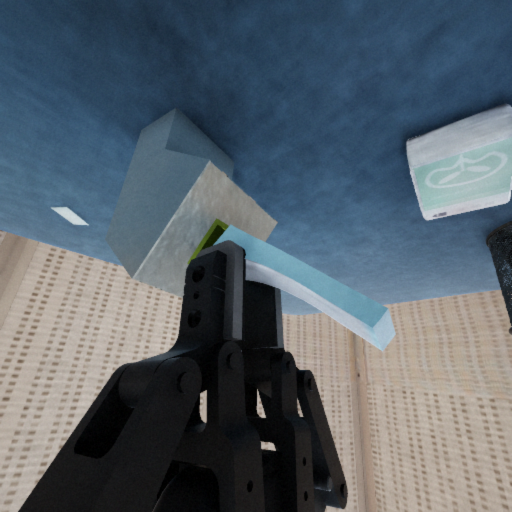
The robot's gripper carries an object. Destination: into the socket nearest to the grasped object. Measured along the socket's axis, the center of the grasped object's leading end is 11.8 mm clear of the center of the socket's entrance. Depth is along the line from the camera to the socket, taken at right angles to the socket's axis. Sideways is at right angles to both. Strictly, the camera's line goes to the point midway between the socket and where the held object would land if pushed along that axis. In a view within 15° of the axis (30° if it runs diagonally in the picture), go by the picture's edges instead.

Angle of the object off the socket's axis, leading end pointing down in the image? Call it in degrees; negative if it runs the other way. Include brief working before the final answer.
Leading end at (228, 250)
50 mm back along its center line: (310, 299)
If it were straight, that would be at (307, 301)
The difference has a component of 3.7 px up in the image
At about 2.92 px/mm, that's 3.7 / 2.92 = 1.3 mm
Its rear end leans asin(1.3 / 50) = 1° that way, so its leading end points down in the image
Answer: 1

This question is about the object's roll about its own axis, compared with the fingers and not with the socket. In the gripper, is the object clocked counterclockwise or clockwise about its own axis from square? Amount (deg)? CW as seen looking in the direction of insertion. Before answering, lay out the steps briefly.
Across its leading end, its midline runs from (215, 265) to (242, 236)
Square in the fingers, that would run from (218, 268) to (238, 233)
So it's rolled about 16° clockwise
Answer: 16 degrees clockwise

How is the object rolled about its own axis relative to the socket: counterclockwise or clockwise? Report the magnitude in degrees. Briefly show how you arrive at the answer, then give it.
Across its leading end, its midline runs from (215, 265) to (242, 236)
Matched to the socket, that would run from (218, 267) to (239, 233)
So it's rolled about 14° clockwise
Answer: 14 degrees clockwise

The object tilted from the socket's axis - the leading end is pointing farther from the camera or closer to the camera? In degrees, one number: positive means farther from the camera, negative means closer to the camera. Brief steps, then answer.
If it were straight, the object would be seen about 40° from end-on
It's seen about 41° from end-on
Its rear end leans 41 - 40 = 1° farther from the camera, so its leading end points closer to the camera
Answer: -1

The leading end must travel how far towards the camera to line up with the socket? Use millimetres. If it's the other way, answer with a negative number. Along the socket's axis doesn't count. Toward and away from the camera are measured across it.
-6.5

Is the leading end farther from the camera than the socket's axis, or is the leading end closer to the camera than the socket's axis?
Closer
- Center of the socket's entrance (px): (222, 251)
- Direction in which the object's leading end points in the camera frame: [-0.63, -0.35, 0.70]
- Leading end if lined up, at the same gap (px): (234, 260)
